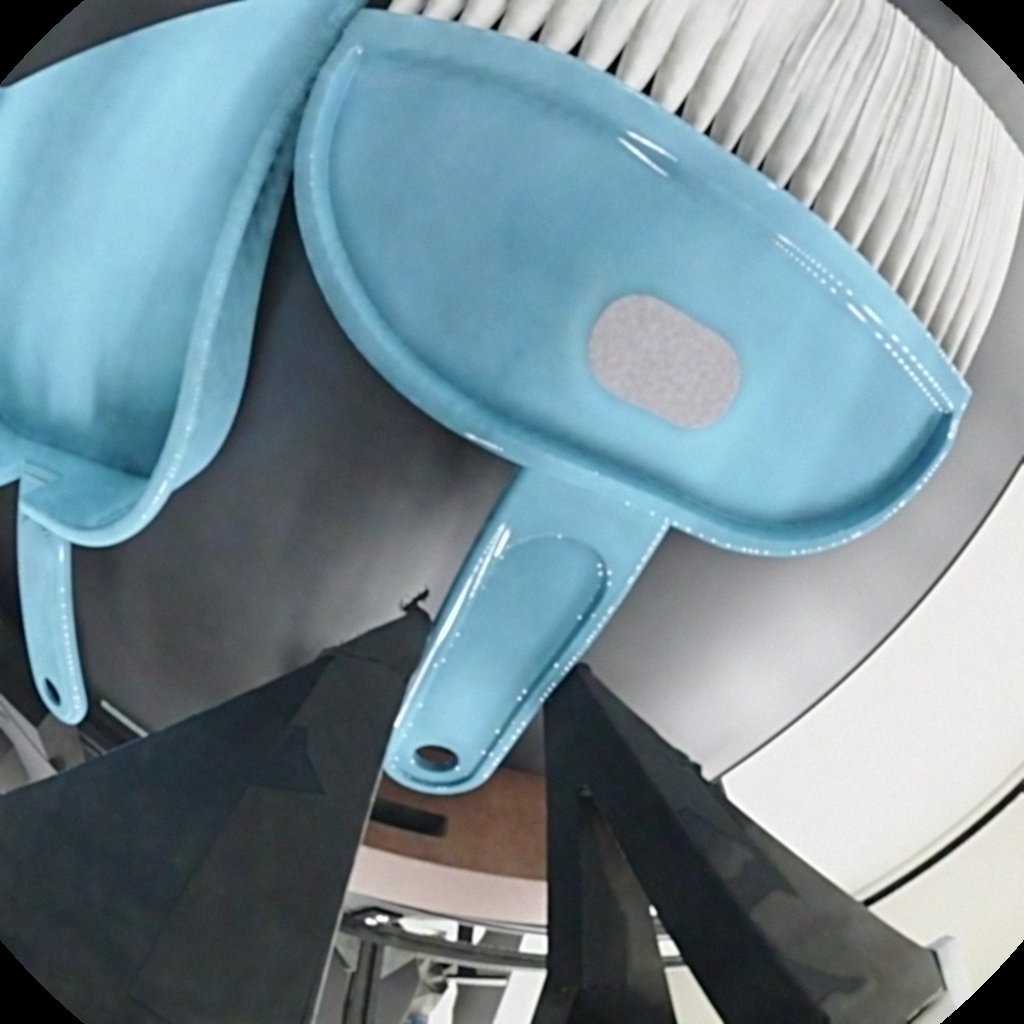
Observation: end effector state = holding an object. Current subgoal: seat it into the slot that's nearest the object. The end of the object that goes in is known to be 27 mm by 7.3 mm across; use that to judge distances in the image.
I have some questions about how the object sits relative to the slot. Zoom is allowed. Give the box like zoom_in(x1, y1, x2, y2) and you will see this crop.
zoom_in(250, 440, 760, 950)
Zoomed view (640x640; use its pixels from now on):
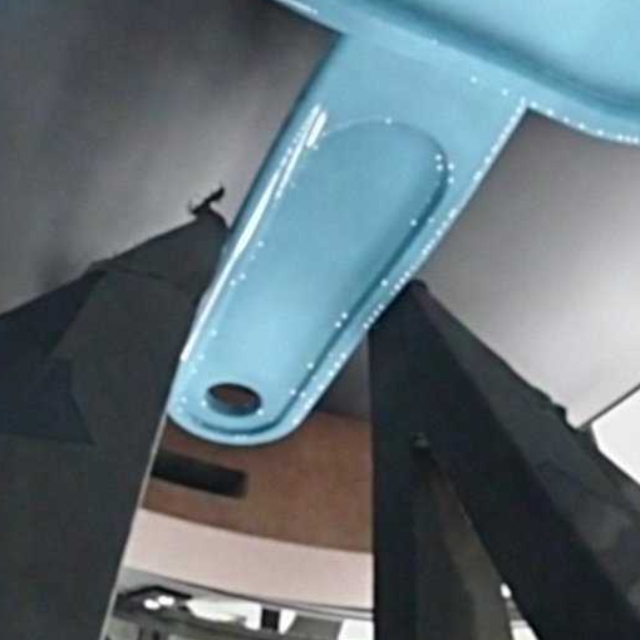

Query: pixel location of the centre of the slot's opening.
[185, 471]

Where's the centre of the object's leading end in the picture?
[210, 426]

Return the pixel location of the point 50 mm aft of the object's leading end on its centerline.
[318, 264]

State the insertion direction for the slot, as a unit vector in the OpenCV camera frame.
[-0.37, 0.84, 0.39]

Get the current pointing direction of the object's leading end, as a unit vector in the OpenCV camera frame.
[-0.44, 0.83, 0.35]

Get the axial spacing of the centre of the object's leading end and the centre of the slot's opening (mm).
24 mm

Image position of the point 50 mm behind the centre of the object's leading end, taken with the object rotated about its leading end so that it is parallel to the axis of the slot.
[294, 263]

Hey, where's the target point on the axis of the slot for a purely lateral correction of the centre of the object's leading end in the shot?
[209, 425]

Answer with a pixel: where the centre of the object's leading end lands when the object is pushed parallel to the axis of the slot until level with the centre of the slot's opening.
[185, 472]

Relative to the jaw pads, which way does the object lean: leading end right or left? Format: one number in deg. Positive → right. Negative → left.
-0.6

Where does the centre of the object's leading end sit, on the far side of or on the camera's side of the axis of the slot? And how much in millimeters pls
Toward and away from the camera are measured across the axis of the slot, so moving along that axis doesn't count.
0 mm

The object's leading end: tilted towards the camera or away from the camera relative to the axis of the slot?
towards

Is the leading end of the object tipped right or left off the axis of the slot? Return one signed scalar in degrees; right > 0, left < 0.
-3.6

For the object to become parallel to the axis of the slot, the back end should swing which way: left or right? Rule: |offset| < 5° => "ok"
ok

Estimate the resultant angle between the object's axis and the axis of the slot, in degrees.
4.6°
